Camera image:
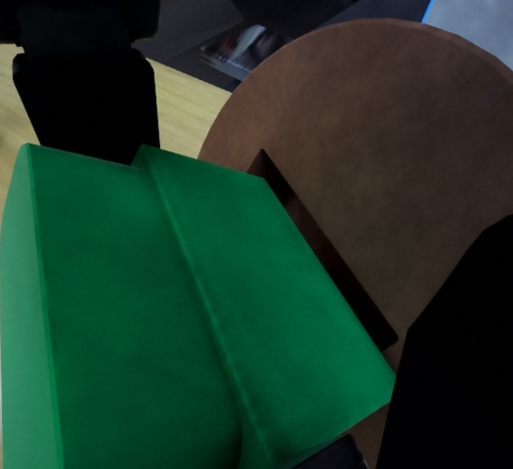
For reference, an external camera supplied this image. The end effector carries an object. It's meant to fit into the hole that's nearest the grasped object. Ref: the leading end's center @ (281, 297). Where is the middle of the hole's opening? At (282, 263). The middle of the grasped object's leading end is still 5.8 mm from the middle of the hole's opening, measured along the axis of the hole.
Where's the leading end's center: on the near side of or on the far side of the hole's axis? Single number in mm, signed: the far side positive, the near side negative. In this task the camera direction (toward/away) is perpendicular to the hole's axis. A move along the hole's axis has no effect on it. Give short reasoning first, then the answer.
Leading end at (281, 297), hole at (282, 263)
Gap along the axis ≈ 5.8 mm
Pushed straight in, it lands at (296, 294)
Its miss has a component of 9.1 px to the near side
Scale that way ≈ 2.54 px/mm
Offset = 9.1 / 2.54 = 3.6 mm
=> -3.6
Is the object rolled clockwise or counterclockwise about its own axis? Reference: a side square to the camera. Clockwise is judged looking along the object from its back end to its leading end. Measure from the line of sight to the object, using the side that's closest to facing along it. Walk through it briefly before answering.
Across its leading end, its midline runs from (235, 213) to (348, 420)
Square to the camera, that would run from (269, 186) to (294, 426)
So it's rolled about 30° counterclockwise
=> counterclockwise
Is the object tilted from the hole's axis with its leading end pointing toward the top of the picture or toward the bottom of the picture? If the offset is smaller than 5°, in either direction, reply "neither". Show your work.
Leading end at (281, 297)
50 mm back along its center line: (79, 314)
If it were straight, that would be at (72, 333)
The difference has a component of 18.4 px toward the top of the picture
At about 6.18 px/mm, that's 18.4 / 6.18 = 3.0 mm
Its back end leans asin(3.0 / 50) = 3° that way, so its leading end points toward the bottom of the picture
=> neither
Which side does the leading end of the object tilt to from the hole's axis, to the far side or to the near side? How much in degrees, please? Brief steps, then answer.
If it were straight, the object would be seen about 46° from end-on
It's seen about 41° from end-on
Its back end leans 46 - 41 = 5° to the near side, so its leading end points to the far side
=> far side, 5°
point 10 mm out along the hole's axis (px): (256, 265)
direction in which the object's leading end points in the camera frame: [0.72, 0.08, 0.69]
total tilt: 6°
